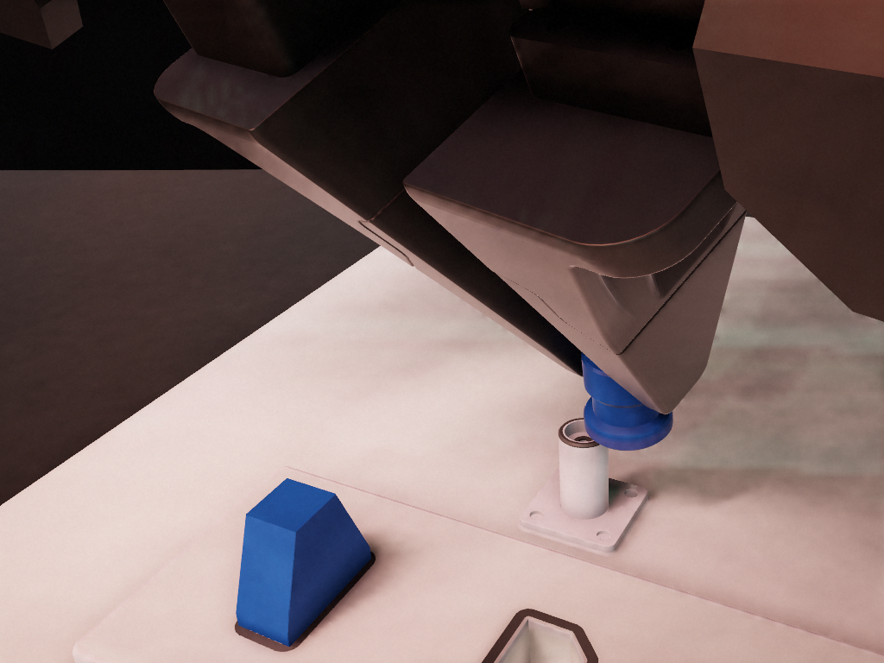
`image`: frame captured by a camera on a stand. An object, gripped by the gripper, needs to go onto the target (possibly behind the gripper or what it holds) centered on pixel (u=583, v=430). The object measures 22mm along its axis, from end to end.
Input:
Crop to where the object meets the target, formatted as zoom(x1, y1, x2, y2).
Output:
zoom(540, 270, 780, 510)
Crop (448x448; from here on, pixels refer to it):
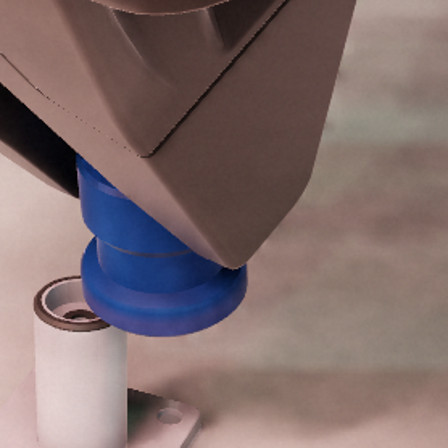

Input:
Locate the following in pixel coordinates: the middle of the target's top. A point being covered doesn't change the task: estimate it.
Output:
(80, 299)

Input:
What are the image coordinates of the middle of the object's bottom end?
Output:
(164, 287)

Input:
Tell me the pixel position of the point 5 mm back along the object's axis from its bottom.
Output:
(161, 242)

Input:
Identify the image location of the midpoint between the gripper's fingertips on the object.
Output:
(164, 195)

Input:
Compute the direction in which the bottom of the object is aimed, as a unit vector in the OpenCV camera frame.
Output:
[0.15, 0.83, 0.54]

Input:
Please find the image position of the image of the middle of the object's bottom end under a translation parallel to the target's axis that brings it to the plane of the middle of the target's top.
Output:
(164, 301)

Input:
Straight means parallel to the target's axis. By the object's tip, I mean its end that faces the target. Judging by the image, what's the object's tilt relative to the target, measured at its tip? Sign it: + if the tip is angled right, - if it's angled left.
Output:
3.6°

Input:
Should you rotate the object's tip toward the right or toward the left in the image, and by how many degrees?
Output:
Toward the left, 3.6°

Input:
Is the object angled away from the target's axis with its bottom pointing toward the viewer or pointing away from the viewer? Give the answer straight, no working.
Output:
Away
